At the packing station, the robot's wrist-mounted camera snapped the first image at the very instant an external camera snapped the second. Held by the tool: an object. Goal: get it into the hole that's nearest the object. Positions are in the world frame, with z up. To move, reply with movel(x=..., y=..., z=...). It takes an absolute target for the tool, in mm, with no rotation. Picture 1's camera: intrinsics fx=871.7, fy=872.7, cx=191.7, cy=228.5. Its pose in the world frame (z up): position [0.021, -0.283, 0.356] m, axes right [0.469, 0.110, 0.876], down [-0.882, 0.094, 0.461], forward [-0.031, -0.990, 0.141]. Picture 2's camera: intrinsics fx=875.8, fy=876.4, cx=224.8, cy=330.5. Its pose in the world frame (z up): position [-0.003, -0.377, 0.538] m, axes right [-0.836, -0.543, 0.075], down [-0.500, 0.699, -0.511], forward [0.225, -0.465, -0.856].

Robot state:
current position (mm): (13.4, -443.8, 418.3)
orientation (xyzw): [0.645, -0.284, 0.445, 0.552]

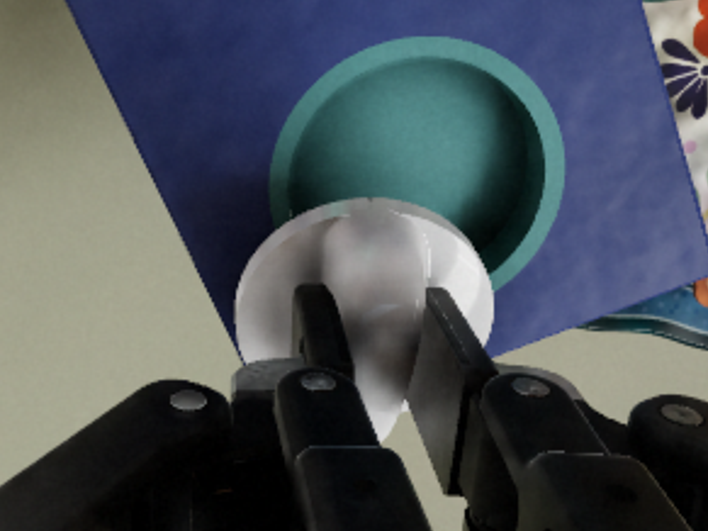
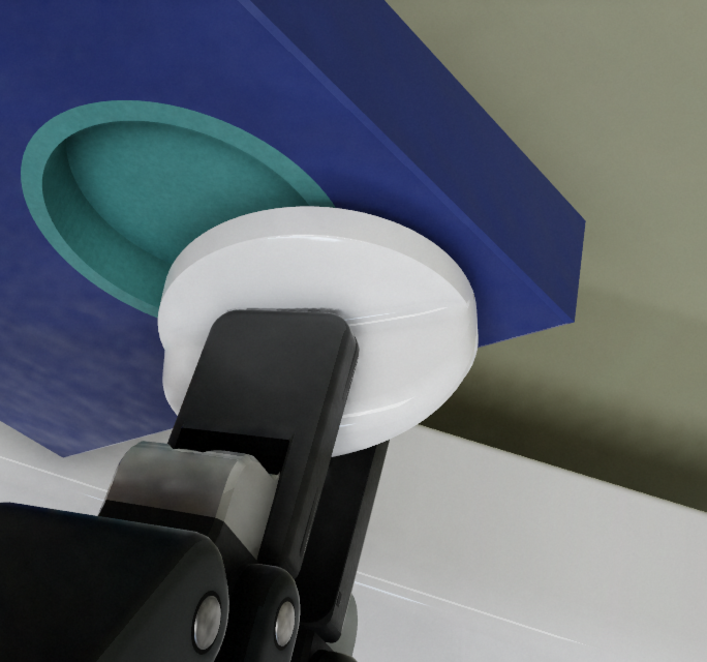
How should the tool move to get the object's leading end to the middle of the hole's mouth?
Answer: movel(x=40.7, y=-445.5, z=417.1)
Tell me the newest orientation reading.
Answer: [0.645, -0.284, 0.445, 0.552]
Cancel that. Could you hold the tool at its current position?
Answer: movel(x=13.4, y=-443.8, z=418.3)
